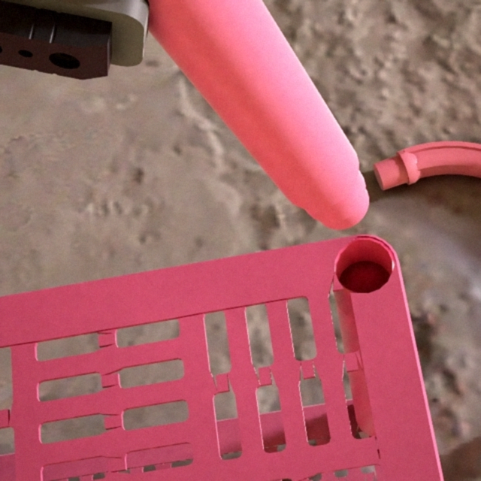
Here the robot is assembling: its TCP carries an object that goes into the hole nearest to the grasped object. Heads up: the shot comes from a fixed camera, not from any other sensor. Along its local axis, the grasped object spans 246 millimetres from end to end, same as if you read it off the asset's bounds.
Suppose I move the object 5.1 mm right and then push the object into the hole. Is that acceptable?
No. Tilt the object's upper end 13 degrees right, pivoting on its bottom. Then make that move, and slide it straight in.
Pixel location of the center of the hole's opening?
(363, 266)
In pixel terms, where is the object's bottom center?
(341, 203)
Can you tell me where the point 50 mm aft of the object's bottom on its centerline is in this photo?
(291, 134)
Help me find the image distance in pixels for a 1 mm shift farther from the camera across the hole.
2.5
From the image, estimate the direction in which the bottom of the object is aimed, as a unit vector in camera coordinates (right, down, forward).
[0.36, 0.36, 0.86]
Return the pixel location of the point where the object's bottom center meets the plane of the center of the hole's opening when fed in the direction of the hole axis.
(349, 266)
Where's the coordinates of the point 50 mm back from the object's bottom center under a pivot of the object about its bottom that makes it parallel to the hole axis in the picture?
(332, 128)
